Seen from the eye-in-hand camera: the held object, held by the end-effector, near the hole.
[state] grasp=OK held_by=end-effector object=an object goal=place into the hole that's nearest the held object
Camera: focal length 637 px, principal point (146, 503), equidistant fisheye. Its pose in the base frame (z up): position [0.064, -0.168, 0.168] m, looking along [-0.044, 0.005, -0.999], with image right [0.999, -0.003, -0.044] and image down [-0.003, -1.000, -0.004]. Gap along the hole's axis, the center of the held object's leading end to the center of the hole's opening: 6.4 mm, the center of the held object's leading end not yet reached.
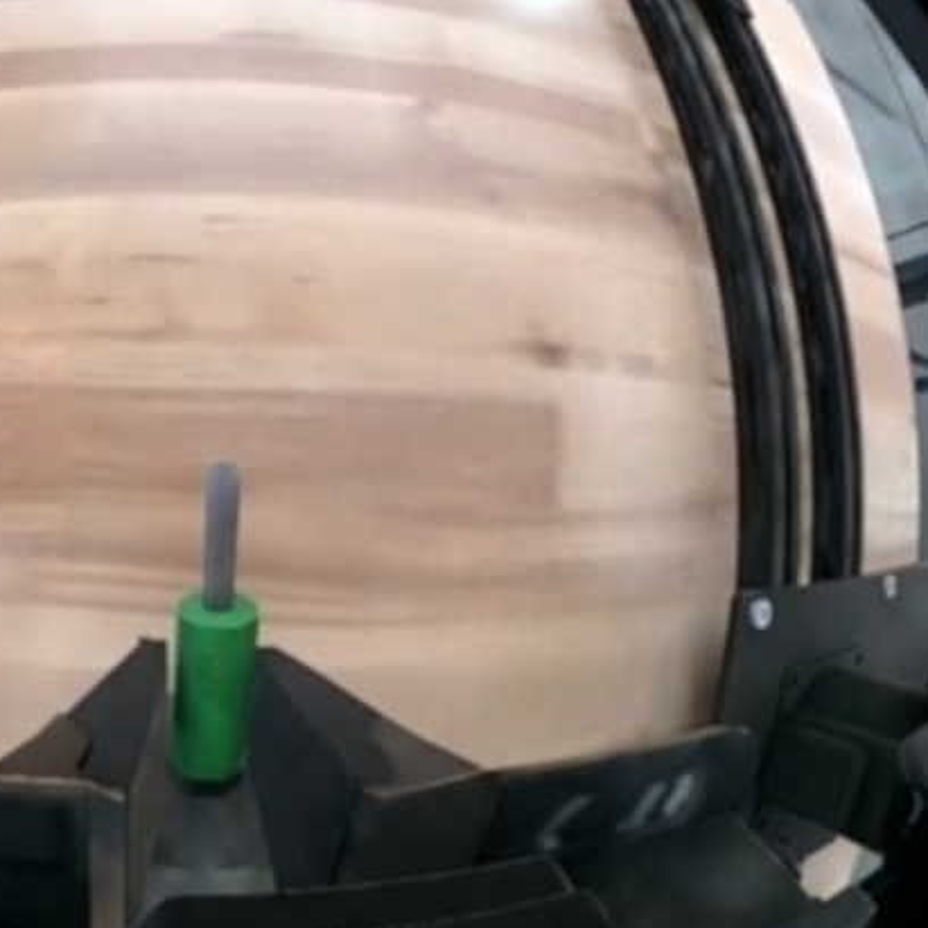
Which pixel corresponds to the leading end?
(208, 756)
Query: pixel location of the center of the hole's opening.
(207, 769)
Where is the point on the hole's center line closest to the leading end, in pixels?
(208, 746)
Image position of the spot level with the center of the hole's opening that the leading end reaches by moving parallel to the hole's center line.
(206, 779)
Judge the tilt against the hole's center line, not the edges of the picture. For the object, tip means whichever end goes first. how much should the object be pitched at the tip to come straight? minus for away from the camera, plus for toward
-7°
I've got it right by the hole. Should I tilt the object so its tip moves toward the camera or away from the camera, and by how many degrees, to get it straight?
Tip away from the camera, 7°
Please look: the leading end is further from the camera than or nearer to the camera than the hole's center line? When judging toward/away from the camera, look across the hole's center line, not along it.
nearer
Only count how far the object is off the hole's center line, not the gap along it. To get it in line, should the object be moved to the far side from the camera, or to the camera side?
To the far side from the camera, 3 mm.
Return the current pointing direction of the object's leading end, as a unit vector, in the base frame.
[-0.02, -0.95, -0.31]
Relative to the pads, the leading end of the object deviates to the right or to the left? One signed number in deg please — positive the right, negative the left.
0
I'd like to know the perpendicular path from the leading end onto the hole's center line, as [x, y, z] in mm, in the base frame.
[0.3, 1.2, -2.5]
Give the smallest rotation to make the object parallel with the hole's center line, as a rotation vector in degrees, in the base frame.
[7, -1, 1]
